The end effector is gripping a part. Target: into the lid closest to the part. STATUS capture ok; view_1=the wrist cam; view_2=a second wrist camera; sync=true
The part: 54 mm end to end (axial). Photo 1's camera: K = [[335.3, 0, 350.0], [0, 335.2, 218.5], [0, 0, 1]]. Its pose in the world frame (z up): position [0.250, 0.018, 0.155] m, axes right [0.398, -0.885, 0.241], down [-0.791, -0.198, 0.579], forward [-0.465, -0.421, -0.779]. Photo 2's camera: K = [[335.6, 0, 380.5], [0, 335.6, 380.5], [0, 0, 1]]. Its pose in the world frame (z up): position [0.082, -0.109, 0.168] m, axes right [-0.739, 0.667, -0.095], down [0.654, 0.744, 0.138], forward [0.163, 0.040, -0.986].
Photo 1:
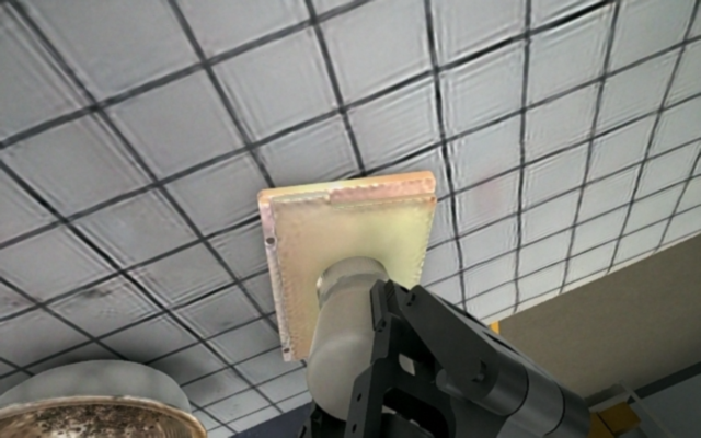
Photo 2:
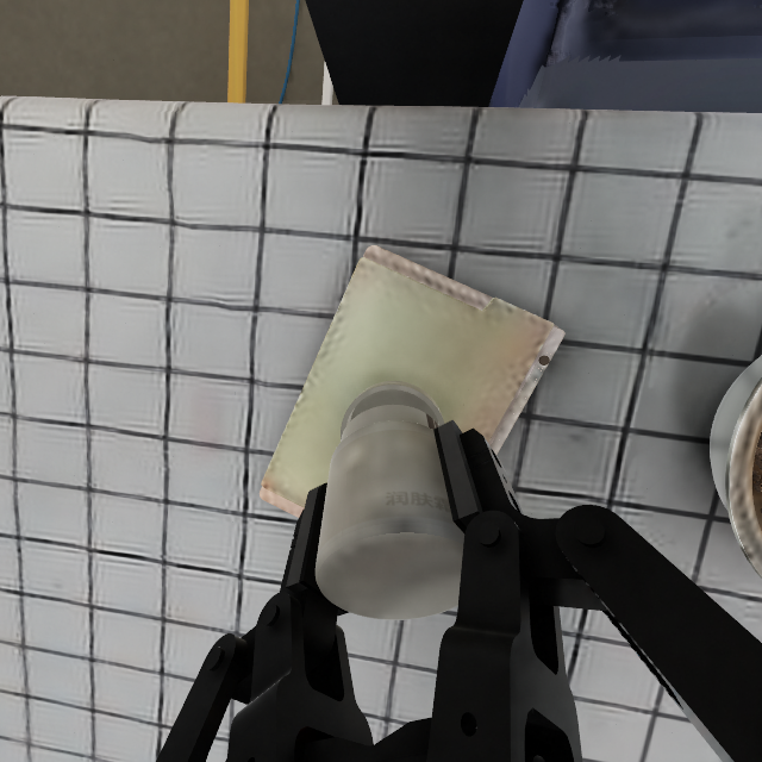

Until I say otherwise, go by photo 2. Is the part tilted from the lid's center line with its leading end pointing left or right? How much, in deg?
10 deg left
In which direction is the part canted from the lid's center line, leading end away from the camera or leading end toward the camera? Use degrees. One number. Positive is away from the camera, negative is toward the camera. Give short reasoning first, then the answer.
If it were straight, the part would be seen about 19° from end-on
It's seen about 44° from end-on
Its back end leans 44 - 19 = 25° away from the camera, so its leading end points toward the camera
Final answer: -25
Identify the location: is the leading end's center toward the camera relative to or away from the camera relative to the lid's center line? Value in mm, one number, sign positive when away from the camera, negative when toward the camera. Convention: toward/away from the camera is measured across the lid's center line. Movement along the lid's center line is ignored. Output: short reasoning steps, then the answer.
Photo 2: leading end at x=391, y=445, lid at x=392, y=437
Photo 1: leading end at x=361, y=312, lid at x=357, y=298
Let g be the gap along the axis, d the offset away from photo 2's camera, and s the offset to the right in photo 2
s ≈ 0.4 mm
In photo 2 it looks 3.4 mm out along the axis: 0.31 g + 0.95 d = 3.4
In photo 1 it looks 8.4 mm out along the axis: 0.79 g - 0.62 d + 0.01 s = 8.4
Solving: g = 10.7 mm, d = 0.1 mm
Final answer: 0.1
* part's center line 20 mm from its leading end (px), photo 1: x=360, y=333
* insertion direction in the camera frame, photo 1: [-0.24, -0.58, 0.78]
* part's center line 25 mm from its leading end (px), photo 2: x=395, y=496
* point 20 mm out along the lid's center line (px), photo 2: x=389, y=452
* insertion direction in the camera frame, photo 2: [0.09, -0.14, 0.99]
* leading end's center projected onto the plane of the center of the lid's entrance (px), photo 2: x=393, y=437
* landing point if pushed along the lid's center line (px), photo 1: x=356, y=298
